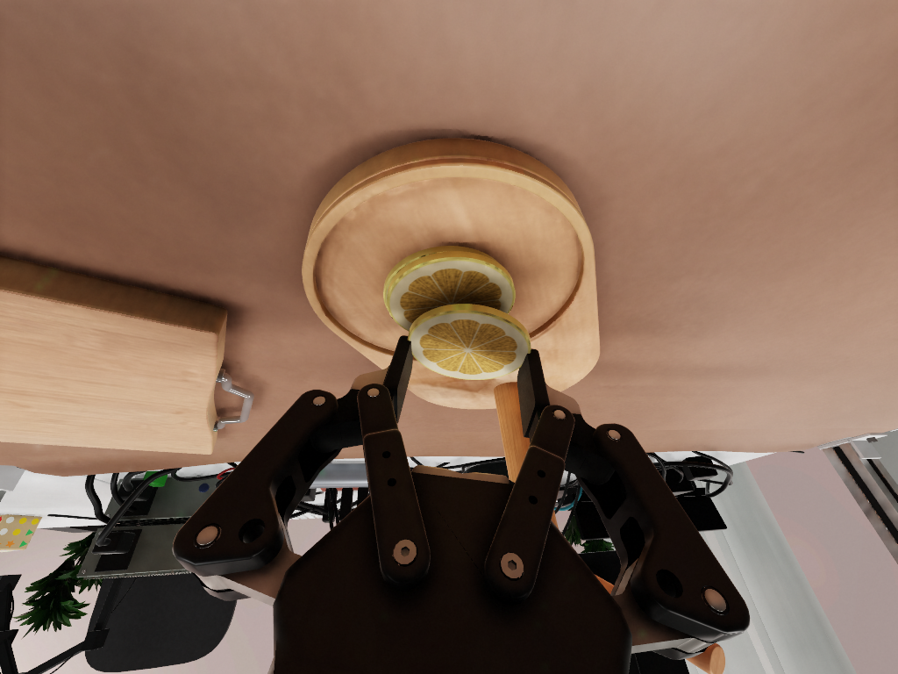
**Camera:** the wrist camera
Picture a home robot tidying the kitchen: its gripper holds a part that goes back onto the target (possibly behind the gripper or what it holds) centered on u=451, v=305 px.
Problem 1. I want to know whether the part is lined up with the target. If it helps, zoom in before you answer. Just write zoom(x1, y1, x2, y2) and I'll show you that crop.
zoom(380, 180, 620, 420)
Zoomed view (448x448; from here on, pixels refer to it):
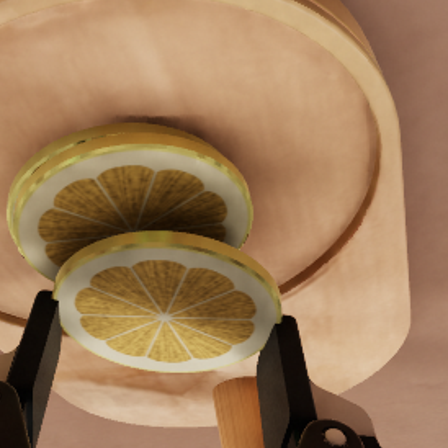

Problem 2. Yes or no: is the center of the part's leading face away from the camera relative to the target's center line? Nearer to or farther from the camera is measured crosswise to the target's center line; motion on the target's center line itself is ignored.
Yes

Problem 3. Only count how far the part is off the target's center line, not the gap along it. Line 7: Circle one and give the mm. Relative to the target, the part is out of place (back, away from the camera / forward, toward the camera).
Back, away from the camera, 17 mm

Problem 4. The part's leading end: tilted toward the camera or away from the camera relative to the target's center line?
Away

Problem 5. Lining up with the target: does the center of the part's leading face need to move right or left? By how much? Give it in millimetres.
6 mm left

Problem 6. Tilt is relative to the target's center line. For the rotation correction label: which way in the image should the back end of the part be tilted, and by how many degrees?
Right, 9.5°

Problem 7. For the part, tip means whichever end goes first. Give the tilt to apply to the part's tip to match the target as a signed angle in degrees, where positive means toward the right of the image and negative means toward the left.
-9.5°

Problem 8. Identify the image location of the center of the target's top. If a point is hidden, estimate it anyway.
(134, 234)

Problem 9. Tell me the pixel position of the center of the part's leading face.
(165, 304)

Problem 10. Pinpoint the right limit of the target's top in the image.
(254, 221)

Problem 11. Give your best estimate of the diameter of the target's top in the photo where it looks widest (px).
240

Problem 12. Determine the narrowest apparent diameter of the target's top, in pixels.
152

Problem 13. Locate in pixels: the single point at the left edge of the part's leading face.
(56, 300)

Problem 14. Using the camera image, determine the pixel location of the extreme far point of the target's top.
(142, 298)

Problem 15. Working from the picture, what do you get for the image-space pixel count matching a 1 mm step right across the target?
4.1

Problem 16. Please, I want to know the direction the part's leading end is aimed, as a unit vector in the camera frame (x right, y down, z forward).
[0.10, -0.81, 0.58]

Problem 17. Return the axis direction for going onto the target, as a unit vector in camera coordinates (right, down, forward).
[-0.07, -0.83, 0.55]

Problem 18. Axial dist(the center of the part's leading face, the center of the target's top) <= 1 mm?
No

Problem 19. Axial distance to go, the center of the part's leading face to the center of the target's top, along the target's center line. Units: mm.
10 mm

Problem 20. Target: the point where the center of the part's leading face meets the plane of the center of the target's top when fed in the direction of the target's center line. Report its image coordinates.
(162, 272)

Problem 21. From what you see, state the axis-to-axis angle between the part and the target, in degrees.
10.0
